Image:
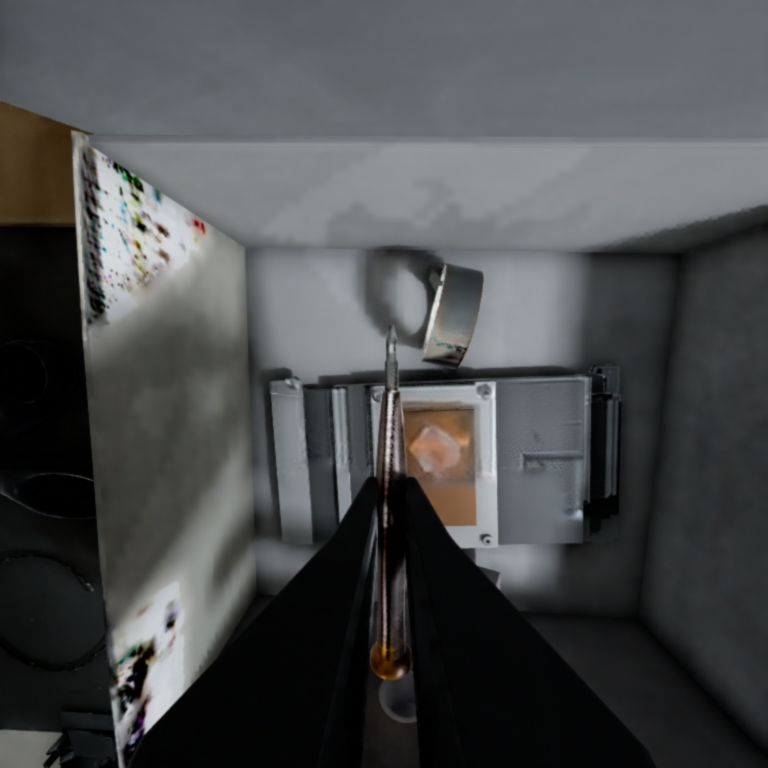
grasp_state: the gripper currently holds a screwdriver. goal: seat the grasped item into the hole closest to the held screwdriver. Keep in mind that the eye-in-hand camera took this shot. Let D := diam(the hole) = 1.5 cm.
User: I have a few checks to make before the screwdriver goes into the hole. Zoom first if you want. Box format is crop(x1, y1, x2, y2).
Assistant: crop(240, 428, 580, 768)
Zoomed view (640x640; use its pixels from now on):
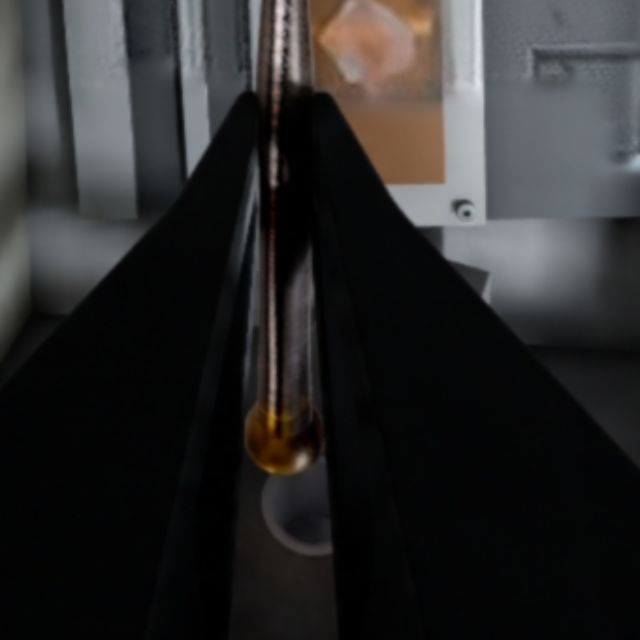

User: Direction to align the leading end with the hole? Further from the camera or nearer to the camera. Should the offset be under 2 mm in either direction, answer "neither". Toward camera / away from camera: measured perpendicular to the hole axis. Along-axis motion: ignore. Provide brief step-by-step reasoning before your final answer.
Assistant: Leading end at [284, 444], hole at [312, 500]
Gap along the axis ≈ 15.2 mm
Pushed straight in, it lands at [284, 524]
Its miss has a component of 25.2 px nearer to the camera
Scale that way ≈ 5.72 px/mm
Offset = 25.2 / 5.72 = 4.4 mm
Answer: further

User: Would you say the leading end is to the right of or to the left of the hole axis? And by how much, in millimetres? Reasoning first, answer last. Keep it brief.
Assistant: Leading end at [284, 444], hole at [312, 500]
Gap along the axis ≈ 15.2 mm
Pushed straight in, it lands at [284, 524]
Its miss has a component of 27.8 px to the left
Scale that way ≈ 5.69 px/mm
Offset = 27.8 / 5.69 = 4.9 mm
Answer: left, 4.9 mm

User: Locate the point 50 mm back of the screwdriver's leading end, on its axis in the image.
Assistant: [284, 163]

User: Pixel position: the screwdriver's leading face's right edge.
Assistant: [324, 446]

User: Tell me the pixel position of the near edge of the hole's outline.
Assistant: [312, 545]

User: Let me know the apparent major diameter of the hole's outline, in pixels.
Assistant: 86 px

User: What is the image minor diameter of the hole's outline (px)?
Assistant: 81 px

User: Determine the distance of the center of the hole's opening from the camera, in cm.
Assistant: 15.7 cm

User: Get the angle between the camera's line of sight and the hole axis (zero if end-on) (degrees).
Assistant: 43°

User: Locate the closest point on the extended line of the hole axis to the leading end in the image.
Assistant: [312, 423]

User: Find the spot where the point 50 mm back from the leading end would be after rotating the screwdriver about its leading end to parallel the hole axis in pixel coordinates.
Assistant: [284, 163]

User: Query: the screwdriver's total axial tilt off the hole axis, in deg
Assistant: 0°
